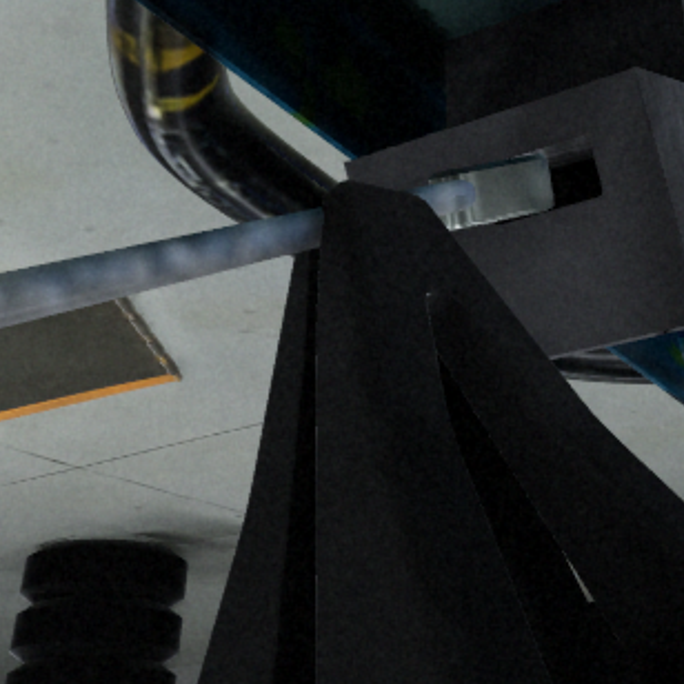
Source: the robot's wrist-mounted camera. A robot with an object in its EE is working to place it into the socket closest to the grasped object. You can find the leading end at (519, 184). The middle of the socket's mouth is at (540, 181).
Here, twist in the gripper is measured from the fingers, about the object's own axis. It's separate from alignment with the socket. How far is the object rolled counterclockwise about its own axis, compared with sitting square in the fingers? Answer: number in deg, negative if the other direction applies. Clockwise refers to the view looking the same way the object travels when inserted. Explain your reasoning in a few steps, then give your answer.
Across its leading end, its midline runs from (514, 157) to (524, 210)
Square in the fingers, that would run from (507, 160) to (532, 207)
So it's rolled about 20° clockwise
Answer: -20
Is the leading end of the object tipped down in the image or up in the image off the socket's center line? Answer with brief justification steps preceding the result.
Leading end at (519, 184)
50 mm back along its center line: (306, 233)
If it were straight, that would be at (345, 187)
The difference has a component of 45.6 px down in the image
At about 9.2 px/mm, that's 45.6 / 9.2 = 5.0 mm
Its tail end leans asin(5.0 / 50) = 6° that way, so its leading end points up in the image
Answer: Up
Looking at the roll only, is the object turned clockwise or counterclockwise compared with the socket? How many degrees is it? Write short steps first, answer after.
Across its leading end, its midline runs from (514, 157) to (524, 210)
Matched to the socket, that would run from (512, 158) to (527, 209)
So it's rolled about 7° clockwise
Answer: 7° clockwise
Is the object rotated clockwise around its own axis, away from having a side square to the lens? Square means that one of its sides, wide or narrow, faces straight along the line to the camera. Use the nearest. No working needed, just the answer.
Yes
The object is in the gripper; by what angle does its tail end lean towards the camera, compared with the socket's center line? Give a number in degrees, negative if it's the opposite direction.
-6
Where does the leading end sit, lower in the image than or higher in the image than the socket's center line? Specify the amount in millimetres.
0.4 mm lower
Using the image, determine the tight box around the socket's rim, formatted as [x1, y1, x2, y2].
[479, 134, 604, 226]
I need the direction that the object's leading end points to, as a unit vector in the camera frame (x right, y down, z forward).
[0.49, -0.10, 0.86]
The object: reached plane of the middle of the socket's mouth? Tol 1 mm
No
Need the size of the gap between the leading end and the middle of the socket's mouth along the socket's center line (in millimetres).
8.4
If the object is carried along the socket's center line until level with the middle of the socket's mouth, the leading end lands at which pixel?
(539, 183)
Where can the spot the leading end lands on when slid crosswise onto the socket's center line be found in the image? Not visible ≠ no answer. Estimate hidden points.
(520, 181)
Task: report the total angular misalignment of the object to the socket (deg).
8
